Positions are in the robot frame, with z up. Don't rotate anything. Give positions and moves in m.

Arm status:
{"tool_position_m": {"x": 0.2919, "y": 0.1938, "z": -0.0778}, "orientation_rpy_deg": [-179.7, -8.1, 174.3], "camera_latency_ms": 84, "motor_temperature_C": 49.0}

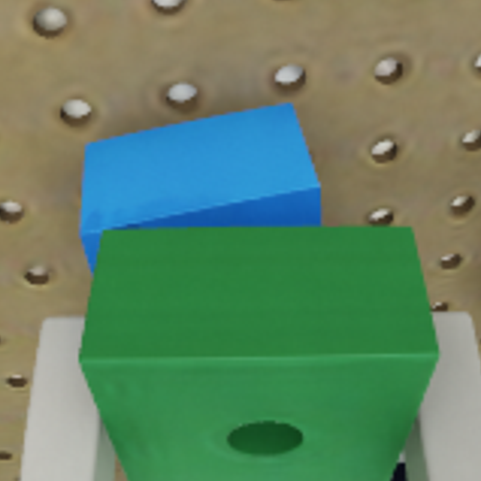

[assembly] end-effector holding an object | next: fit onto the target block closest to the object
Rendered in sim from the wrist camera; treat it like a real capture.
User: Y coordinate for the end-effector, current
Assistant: 0.1938 m

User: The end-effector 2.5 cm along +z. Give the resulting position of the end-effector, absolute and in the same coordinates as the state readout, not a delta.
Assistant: {"x": 0.2919, "y": 0.1938, "z": -0.0528}

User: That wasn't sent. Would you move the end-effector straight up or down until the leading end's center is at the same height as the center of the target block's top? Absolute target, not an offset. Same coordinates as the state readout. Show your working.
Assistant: Now at {"x": 0.2919, "y": 0.1938, "z": -0.0778}
Move by {"x": 0.0000, "y": 0.0000, "z": -0.0085}
x: 0.2919 + 0.0000 = 0.2919
y: 0.1938 + 0.0000 = 0.1938
z: -0.0778 - 0.0085 = -0.0863
Final answer: {"x": 0.2919, "y": 0.1938, "z": -0.0863}

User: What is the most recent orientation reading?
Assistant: [-179.7, -8.1, 174.3]
